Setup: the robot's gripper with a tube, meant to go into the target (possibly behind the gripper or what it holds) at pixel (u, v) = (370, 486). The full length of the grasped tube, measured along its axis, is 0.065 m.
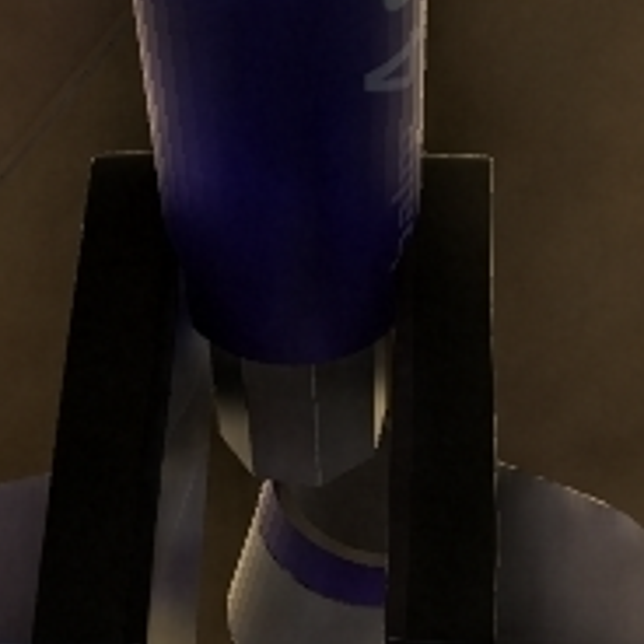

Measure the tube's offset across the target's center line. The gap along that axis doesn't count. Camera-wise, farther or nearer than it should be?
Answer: Nearer
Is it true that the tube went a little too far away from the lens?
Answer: No
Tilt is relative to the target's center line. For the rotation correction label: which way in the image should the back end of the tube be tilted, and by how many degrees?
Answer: Right, 12°
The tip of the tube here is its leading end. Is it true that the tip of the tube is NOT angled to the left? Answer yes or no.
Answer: yes
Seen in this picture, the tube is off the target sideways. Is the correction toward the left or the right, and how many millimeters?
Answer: Toward the right, 7 mm
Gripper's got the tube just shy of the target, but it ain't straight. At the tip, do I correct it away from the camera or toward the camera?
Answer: Toward
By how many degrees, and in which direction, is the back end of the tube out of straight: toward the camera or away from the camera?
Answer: 11°, toward the camera
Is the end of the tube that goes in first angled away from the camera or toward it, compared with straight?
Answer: away
